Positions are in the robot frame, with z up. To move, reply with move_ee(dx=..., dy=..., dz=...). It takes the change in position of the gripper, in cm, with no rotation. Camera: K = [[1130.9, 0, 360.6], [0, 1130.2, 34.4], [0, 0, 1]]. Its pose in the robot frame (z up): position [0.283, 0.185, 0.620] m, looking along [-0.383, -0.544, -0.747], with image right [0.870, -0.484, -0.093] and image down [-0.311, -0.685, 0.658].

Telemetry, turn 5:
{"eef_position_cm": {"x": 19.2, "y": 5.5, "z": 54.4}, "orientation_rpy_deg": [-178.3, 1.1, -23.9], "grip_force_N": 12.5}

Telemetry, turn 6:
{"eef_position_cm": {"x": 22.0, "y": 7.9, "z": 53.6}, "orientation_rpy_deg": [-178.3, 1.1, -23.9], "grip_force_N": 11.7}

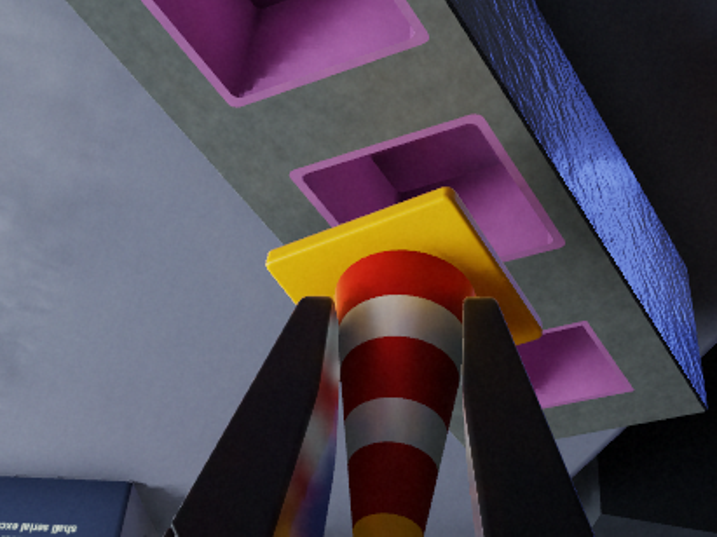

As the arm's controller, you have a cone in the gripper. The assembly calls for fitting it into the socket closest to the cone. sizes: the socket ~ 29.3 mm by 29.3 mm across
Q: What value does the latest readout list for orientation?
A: [-178.3, 1.1, -23.9]
